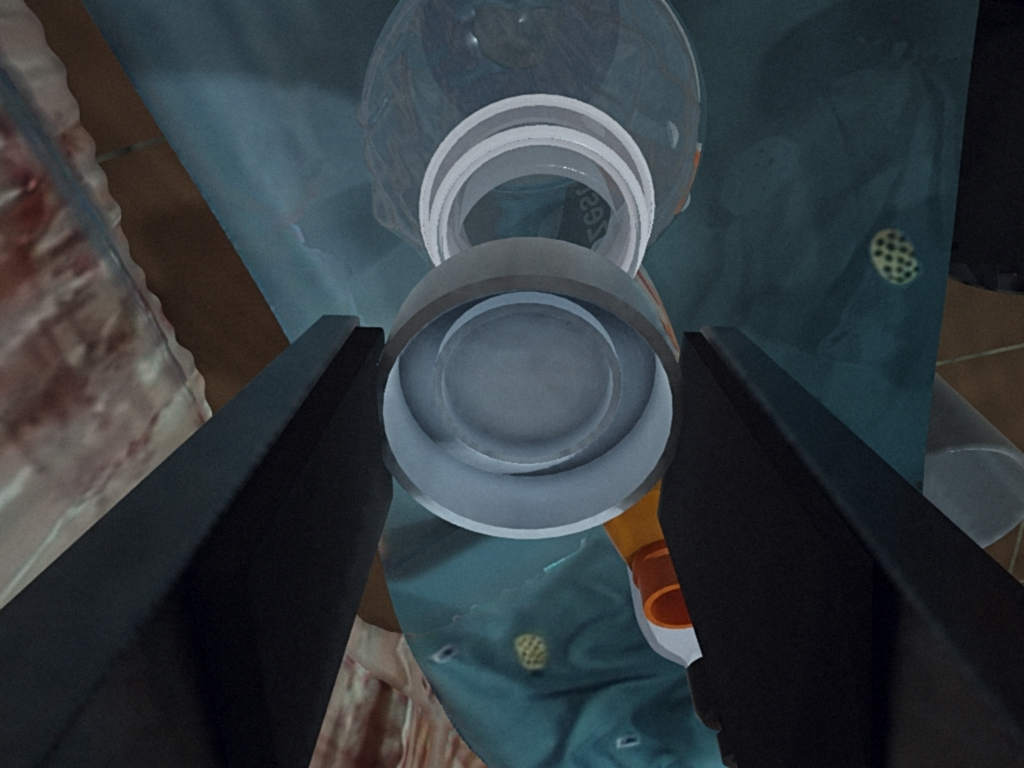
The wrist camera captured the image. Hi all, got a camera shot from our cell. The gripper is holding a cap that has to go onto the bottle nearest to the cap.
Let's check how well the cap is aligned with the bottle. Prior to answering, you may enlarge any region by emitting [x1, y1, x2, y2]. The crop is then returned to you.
[310, 50, 800, 540]
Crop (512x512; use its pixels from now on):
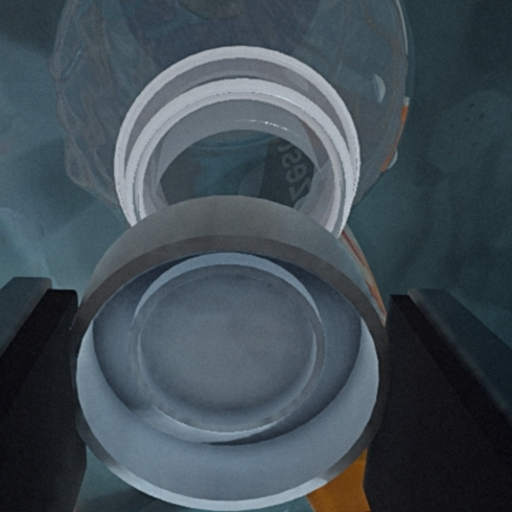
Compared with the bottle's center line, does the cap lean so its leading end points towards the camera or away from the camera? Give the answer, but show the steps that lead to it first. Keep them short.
Leading end at (226, 332)
10 mm back along its center line: (226, 378)
If it were straight, that would be at (228, 386)
The difference has a component of 7.3 px towards the camera
At about 7.23 px/mm, that's 7.3 / 7.23 = 1.0 mm
Its back end leans asin(1.0 / 10) = 6° that way, so its leading end points away from the camera
Answer: Away
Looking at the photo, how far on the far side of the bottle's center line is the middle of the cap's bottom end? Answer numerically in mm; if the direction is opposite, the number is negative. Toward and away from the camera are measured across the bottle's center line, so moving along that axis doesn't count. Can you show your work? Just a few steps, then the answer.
Leading end at (226, 332), bottle at (240, 217)
Gap along the axis ≈ 25.2 mm
Pushed straight on, it lands at (222, 233)
Its miss has a component of 15.5 px away from the camera
Scale that way ≈ 6.17 px/mm
Offset = 15.5 / 6.17 = 2.5 mm
Answer: 2.5
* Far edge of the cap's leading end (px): (234, 445)
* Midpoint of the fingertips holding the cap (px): (225, 386)
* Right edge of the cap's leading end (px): (371, 323)
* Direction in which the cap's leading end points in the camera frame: [0.01, -0.51, 0.86]
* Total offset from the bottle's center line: 3.7 mm
